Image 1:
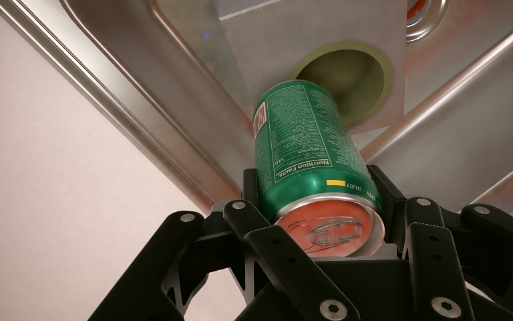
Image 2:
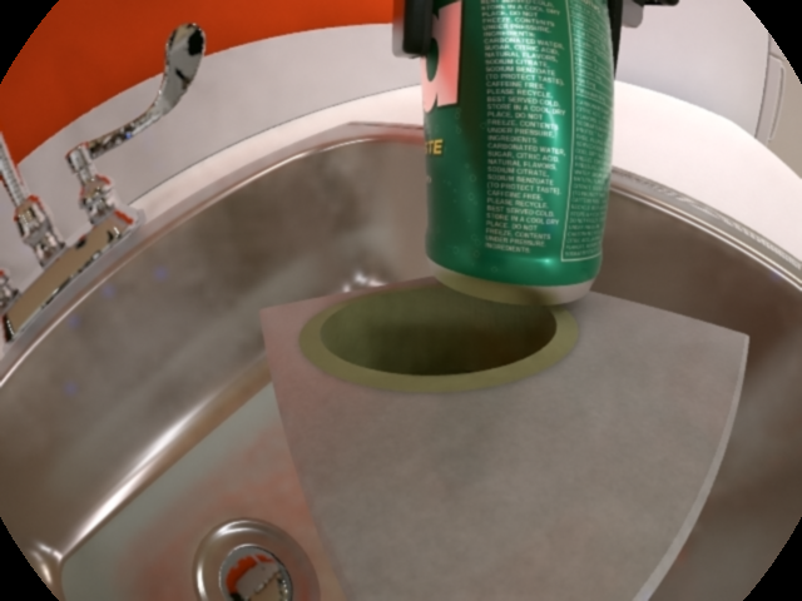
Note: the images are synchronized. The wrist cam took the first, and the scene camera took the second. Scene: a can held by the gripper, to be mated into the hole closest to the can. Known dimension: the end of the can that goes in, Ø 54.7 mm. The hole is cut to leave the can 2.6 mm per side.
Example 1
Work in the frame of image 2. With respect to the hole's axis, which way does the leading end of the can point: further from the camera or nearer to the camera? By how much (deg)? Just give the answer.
8.2° further

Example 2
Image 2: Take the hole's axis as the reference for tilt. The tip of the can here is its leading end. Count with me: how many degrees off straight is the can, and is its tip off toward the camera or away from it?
8.2 degrees, away from the camera.

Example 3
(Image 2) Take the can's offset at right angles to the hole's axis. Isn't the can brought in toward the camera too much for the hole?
No

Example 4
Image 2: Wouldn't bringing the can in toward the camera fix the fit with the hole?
Yes

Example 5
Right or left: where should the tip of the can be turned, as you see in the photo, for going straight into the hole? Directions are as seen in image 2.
right

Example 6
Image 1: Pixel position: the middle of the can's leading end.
[293, 115]

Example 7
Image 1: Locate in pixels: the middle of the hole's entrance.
[336, 92]

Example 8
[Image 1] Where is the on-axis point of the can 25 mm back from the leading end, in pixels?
[298, 137]

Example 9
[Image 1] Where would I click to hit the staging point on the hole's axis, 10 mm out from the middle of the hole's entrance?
[340, 101]

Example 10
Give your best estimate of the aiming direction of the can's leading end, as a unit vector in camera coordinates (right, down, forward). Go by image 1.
[-0.04, -0.62, 0.79]

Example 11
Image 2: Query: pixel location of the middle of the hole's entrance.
[437, 316]

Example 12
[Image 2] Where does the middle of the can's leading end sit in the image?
[511, 270]

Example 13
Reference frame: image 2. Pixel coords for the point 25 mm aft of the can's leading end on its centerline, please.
[517, 190]

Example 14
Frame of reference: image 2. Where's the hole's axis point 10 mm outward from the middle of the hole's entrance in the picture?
[436, 278]

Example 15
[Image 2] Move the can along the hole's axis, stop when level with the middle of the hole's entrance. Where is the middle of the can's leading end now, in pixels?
[510, 292]

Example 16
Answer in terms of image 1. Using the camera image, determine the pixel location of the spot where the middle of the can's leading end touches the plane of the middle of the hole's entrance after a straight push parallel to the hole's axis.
[292, 108]

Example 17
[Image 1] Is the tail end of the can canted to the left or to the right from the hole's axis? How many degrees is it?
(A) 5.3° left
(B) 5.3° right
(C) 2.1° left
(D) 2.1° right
D

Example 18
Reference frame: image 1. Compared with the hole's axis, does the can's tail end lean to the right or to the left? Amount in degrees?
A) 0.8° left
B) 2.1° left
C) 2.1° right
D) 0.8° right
C

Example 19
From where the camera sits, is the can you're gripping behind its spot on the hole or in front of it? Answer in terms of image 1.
Behind

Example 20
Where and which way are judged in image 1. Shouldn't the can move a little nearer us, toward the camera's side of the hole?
Yes
